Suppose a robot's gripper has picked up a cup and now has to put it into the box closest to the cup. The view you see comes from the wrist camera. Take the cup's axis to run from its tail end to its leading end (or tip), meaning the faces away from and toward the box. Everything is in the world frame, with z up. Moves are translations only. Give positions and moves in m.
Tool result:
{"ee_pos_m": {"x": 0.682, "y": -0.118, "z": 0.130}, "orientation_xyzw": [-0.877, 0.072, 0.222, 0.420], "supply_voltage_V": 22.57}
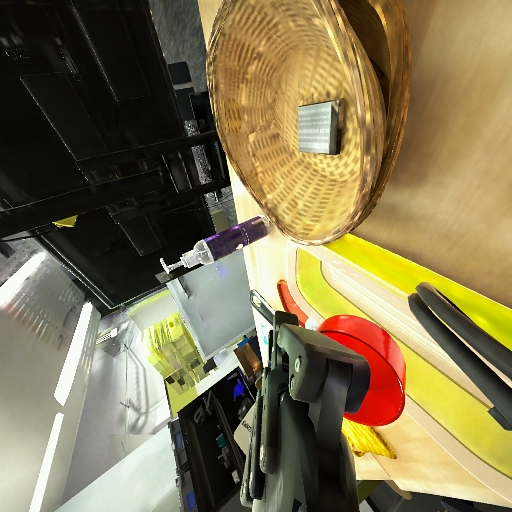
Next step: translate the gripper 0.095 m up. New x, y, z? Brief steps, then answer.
Now at {"x": 0.682, "y": -0.118, "z": 0.130}
Move by {"x": 0.000, "y": 0.000, "z": 0.095}
x: 0.682 + 0.000 = 0.682
y: -0.118 + 0.000 = -0.118
z: 0.130 + 0.095 = 0.225
=> {"x": 0.682, "y": -0.118, "z": 0.225}
